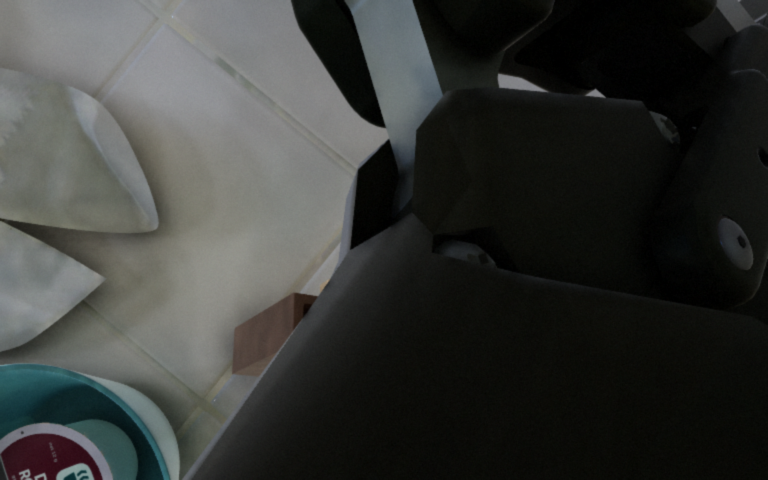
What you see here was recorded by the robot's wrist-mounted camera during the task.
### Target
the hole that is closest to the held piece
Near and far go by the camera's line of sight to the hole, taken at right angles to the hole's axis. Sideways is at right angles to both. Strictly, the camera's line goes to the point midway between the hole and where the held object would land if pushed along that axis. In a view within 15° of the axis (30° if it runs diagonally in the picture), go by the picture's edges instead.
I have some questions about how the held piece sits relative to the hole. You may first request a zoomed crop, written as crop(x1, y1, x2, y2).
crop(260, 240, 370, 350)
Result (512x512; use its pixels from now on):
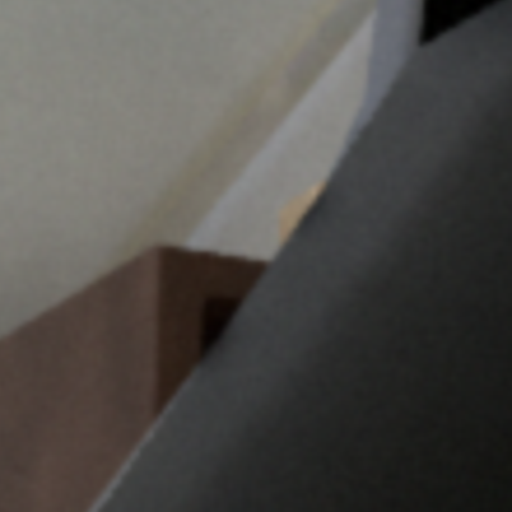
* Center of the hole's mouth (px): x=225, y=347
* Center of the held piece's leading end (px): x=287, y=239
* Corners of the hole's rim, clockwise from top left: x=202, y=294, x=250, y=301, x=248, y=400, x=200, y=394
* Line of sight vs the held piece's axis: 39 deg
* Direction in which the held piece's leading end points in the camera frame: [-0.61, 0.36, 0.71]
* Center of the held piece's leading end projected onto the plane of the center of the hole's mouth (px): x=243, y=264
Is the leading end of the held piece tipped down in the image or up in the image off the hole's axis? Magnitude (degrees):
Hard to tell from this view: somewhere between 7 deg up and 26 deg down. I'd look again from closer, or from another side.
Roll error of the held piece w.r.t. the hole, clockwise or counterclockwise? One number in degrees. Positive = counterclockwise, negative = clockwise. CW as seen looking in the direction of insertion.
5
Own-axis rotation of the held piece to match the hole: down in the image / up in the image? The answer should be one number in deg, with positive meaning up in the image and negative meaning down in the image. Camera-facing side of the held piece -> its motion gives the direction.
5
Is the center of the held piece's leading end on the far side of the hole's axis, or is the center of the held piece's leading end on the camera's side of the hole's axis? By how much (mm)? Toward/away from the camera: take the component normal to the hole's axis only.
Far side, 5 mm
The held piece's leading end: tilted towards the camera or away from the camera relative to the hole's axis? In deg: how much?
Hard to tell from this view: probably between 18 deg towards and 15 deg away. I'd look again from closer, or from another side.
